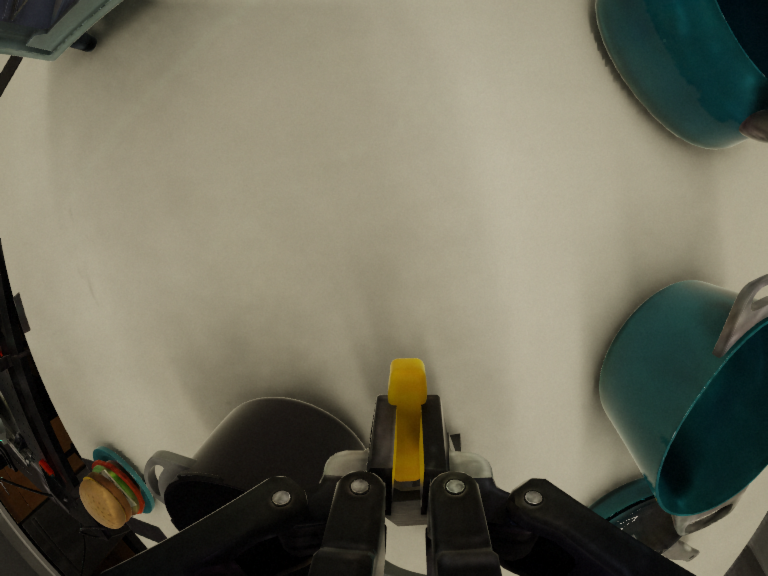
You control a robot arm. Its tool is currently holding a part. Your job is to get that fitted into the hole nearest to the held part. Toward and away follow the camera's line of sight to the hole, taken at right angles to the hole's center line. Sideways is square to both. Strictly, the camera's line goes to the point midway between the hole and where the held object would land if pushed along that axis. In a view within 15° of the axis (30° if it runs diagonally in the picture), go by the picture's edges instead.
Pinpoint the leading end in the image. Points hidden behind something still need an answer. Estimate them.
(406, 474)
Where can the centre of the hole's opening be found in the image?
(413, 470)
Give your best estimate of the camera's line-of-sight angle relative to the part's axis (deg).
40.4 degrees
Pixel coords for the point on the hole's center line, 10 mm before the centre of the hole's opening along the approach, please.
(407, 461)
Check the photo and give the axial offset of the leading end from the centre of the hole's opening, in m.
0.0016 m
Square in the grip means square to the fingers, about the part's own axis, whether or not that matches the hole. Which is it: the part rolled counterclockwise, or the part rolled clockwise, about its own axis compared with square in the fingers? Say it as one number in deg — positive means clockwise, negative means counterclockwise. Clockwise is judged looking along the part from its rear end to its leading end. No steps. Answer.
-1.8
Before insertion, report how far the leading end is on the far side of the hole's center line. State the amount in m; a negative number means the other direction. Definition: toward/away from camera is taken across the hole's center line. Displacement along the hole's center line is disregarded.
-0.0004
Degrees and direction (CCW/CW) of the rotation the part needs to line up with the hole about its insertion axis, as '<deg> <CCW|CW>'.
3.8 CW
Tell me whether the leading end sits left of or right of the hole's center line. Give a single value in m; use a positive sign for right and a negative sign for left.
-0.0031
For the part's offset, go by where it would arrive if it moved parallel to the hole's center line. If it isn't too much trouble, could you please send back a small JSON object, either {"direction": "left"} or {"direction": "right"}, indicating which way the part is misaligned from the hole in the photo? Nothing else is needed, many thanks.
{"direction": "left"}
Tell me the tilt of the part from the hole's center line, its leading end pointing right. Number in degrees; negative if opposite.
-22.5
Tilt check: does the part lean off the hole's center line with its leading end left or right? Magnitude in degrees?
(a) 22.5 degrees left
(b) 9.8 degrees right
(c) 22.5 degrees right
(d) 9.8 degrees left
a
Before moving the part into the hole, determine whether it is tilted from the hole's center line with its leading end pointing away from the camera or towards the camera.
Towards
